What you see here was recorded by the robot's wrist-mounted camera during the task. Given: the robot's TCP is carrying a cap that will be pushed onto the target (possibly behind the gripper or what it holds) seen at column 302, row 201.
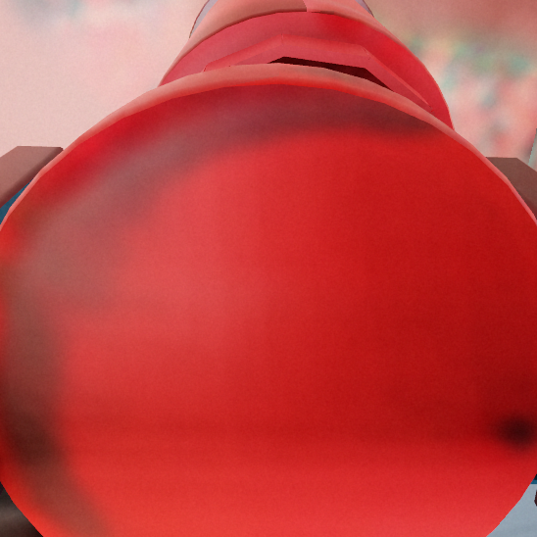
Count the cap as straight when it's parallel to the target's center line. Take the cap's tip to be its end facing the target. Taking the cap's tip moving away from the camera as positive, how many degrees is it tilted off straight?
7.7°
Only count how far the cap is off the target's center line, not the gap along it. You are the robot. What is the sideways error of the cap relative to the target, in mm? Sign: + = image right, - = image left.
-4.0 mm
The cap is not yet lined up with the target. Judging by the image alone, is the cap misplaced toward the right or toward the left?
Toward the left
